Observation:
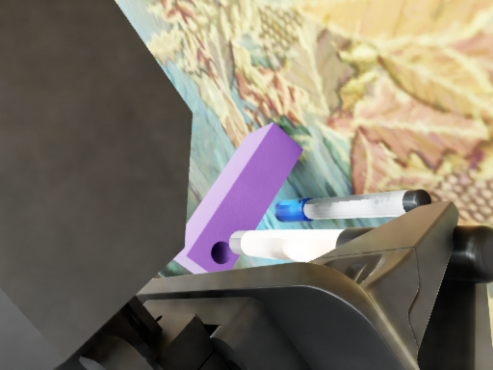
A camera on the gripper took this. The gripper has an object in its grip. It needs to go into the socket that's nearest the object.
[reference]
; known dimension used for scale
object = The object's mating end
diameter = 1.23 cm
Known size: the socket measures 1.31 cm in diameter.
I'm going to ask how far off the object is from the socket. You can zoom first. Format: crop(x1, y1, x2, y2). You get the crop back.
crop(180, 190, 290, 300)
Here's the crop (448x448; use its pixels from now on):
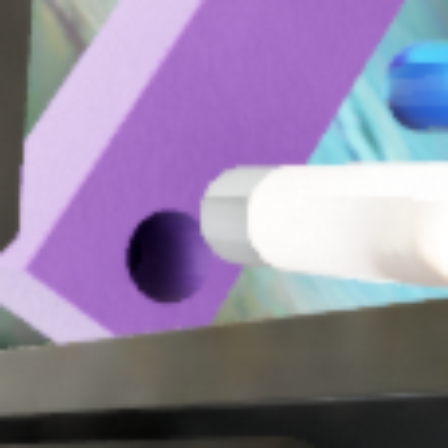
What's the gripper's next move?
Shift the object 5.7 mm down in the image and 5.5 mm away from the camera. Then guide it straight in.
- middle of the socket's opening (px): (169, 256)
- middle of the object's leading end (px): (237, 215)
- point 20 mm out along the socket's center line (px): (231, 260)
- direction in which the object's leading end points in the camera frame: [-0.45, 0.10, 0.89]
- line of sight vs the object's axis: 26°
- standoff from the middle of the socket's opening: 32.5 mm
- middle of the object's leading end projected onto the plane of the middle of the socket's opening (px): (135, 214)
